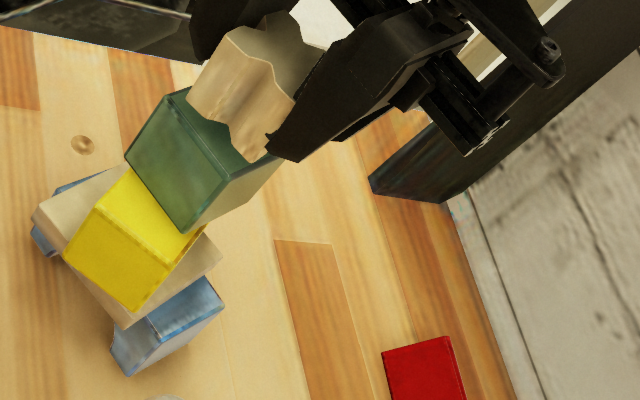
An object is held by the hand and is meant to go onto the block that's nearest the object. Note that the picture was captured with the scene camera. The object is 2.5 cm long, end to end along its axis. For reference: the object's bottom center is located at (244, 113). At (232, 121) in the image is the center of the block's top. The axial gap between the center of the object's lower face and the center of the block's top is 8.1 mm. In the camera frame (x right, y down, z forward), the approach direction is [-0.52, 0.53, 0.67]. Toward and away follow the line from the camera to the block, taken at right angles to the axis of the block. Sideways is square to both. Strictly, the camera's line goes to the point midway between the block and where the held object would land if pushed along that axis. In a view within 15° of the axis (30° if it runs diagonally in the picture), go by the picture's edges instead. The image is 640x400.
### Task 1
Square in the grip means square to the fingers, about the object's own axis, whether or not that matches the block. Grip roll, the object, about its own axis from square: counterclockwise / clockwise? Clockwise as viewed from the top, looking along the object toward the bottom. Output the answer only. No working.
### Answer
Counterclockwise
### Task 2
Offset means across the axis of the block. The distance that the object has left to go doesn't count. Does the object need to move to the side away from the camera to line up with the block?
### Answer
Yes
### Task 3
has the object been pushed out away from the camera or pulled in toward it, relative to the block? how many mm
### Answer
pulled in toward the camera, 3.6 mm
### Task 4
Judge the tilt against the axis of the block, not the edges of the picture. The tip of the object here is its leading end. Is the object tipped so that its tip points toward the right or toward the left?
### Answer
Its tip points toward the right.
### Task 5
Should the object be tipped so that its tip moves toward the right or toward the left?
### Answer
Its tip should move toward the left.
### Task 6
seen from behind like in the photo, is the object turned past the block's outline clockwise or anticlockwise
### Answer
anticlockwise
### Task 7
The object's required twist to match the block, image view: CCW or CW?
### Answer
CW
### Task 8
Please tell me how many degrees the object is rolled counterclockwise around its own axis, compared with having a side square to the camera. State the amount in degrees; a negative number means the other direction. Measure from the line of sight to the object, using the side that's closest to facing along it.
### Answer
-13.9
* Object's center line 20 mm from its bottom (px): (279, 65)
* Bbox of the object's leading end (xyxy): [183, 65, 301, 166]
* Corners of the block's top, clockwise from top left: (162, 93), (235, 68), (297, 148), (229, 180)
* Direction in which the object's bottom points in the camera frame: [-0.49, 0.55, 0.68]
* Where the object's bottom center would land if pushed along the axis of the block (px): (230, 131)
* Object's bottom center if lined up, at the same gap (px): (246, 104)
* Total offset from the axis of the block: 3.8 mm
